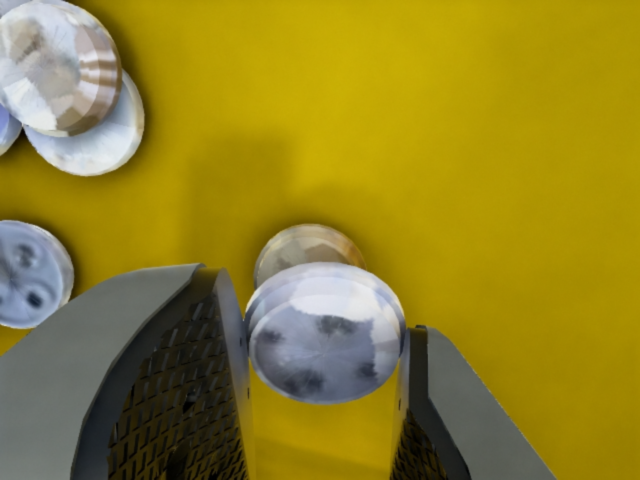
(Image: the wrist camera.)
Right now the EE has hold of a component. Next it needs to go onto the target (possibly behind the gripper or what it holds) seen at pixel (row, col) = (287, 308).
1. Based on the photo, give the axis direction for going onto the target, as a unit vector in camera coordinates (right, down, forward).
[0.08, -0.27, 0.96]

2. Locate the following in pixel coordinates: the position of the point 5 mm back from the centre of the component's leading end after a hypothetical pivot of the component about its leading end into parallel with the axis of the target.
(321, 339)

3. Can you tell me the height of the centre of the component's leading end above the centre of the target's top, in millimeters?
28.4

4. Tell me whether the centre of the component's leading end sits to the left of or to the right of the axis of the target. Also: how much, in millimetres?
4.4 mm right

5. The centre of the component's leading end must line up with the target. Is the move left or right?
Left

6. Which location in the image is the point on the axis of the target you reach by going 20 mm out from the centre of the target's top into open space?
(297, 327)

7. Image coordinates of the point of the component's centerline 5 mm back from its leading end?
(324, 346)

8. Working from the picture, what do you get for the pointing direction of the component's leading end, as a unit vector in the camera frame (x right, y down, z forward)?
[0.01, -0.54, 0.84]

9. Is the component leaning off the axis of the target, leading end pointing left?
Yes

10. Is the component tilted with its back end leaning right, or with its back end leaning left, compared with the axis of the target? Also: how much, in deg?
7 degrees right

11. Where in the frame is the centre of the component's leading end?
(324, 325)

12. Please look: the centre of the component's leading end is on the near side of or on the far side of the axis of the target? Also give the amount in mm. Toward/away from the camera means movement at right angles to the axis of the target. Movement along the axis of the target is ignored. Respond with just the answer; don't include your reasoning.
5.6 mm to the near side

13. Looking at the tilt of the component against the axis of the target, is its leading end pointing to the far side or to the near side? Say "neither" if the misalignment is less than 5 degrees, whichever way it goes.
Near side

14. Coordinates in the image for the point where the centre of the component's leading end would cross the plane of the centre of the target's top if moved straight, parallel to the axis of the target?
(333, 268)
